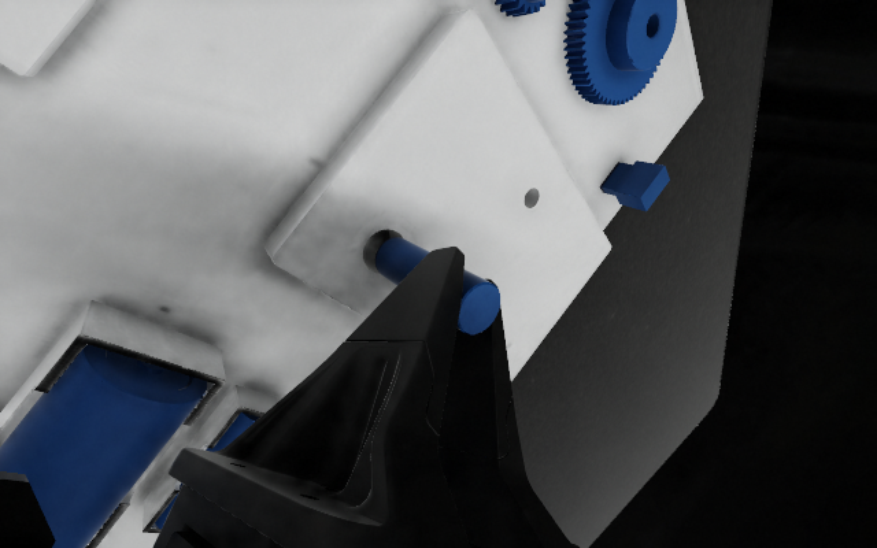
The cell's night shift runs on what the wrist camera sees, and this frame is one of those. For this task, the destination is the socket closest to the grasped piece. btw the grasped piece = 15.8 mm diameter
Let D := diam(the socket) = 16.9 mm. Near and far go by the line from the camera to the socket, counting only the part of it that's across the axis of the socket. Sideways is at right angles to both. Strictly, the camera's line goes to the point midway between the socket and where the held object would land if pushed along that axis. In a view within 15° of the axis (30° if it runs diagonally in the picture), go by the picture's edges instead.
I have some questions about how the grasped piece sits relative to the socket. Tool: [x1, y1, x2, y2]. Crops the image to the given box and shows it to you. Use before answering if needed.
[340, 150, 520, 330]
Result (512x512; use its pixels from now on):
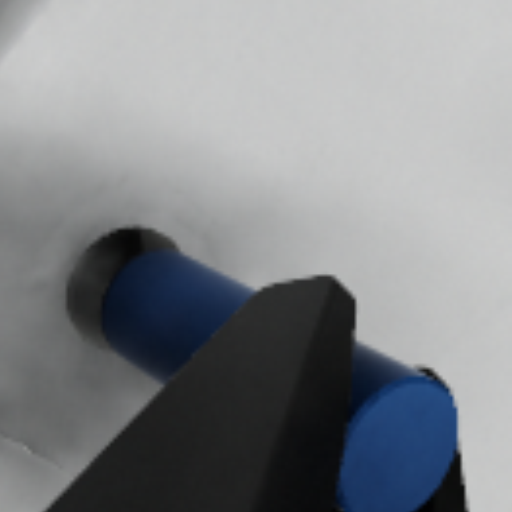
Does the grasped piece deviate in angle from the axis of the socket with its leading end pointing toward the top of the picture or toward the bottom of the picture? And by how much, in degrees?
down, 4°
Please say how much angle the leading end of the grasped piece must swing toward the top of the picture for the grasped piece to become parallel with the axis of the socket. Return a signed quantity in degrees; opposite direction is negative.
4
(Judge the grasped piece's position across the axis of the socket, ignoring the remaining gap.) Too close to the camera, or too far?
Too far.
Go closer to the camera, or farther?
Closer.
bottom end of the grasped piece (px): [153, 305]
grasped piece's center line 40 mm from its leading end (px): [342, 418]
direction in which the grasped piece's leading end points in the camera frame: [-0.57, -0.32, 0.75]
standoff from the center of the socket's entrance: 1.8 mm
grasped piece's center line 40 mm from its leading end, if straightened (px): [324, 438]
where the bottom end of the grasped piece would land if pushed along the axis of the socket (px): [147, 301]
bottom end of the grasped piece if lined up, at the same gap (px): [135, 295]
